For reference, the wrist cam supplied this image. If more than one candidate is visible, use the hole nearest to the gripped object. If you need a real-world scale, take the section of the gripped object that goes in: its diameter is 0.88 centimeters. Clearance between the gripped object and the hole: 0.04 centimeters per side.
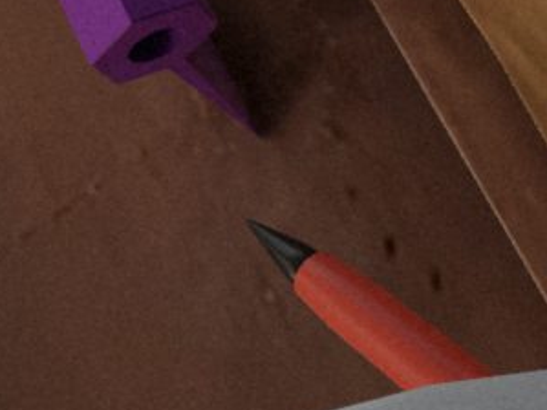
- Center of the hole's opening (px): (156, 45)
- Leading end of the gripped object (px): (247, 220)
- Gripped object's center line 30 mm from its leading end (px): (394, 338)
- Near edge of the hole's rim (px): (150, 33)
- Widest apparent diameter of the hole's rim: 61 px
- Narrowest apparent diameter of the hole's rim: 25 px
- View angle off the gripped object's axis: 59°
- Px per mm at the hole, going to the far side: 2.6
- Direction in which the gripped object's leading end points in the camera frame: [-0.66, -0.47, 0.59]
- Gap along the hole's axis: 31.7 mm
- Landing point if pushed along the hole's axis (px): (160, 47)
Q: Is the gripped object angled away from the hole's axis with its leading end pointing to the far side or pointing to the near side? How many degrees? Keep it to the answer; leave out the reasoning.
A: Far side, 18°
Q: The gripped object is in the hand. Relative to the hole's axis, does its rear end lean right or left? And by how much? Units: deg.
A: Right, 21°
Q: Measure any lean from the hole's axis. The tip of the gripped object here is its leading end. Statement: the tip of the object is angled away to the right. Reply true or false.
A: false
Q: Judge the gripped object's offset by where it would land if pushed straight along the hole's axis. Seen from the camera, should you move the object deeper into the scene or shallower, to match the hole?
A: Shallower
